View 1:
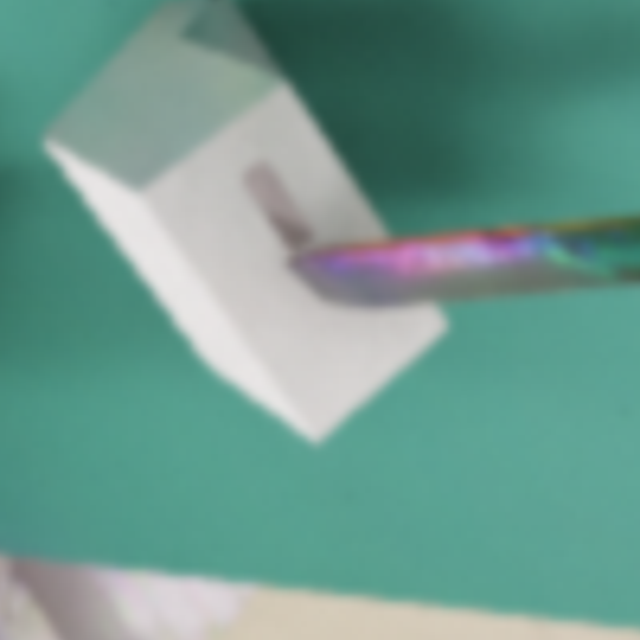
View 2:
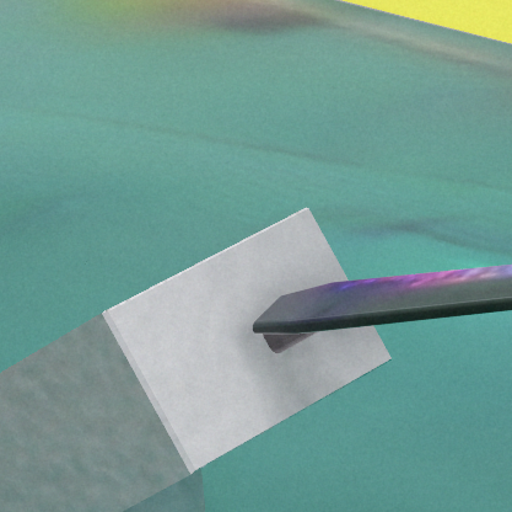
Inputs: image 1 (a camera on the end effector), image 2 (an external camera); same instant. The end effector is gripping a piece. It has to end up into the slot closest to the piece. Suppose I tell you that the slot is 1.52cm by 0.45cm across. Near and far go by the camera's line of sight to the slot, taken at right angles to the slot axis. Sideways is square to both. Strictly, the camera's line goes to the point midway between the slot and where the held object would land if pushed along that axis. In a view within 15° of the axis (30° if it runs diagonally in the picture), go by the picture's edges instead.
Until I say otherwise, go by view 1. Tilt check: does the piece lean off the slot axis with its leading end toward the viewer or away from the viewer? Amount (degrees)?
toward, 3°
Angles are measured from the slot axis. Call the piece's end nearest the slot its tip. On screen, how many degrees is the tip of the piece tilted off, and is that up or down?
19°, down
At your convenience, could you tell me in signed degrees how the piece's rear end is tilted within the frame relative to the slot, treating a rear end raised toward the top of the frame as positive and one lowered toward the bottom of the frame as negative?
+19°
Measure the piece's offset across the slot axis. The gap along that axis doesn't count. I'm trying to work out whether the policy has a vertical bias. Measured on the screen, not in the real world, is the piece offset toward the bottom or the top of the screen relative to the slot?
Bottom
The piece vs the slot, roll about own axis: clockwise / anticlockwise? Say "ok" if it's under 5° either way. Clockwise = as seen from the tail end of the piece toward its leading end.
anticlockwise
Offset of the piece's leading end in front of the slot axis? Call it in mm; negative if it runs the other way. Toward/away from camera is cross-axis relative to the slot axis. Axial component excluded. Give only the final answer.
-7.8
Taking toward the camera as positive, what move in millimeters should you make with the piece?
7.8 mm
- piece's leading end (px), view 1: (309, 281)
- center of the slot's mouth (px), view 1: (278, 207)
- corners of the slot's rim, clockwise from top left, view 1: (237, 177), (263, 157), (318, 236), (293, 256)
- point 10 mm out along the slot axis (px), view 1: (306, 221)
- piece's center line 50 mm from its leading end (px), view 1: (544, 257)
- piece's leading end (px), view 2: (269, 314)
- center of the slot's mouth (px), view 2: (297, 325)
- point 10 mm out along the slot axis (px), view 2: (343, 299)
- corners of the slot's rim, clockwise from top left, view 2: (258, 328), (320, 295), (335, 322), (274, 356)
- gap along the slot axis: 5.1 mm
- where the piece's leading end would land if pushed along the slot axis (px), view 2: (246, 327)
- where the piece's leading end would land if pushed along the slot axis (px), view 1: (295, 272)
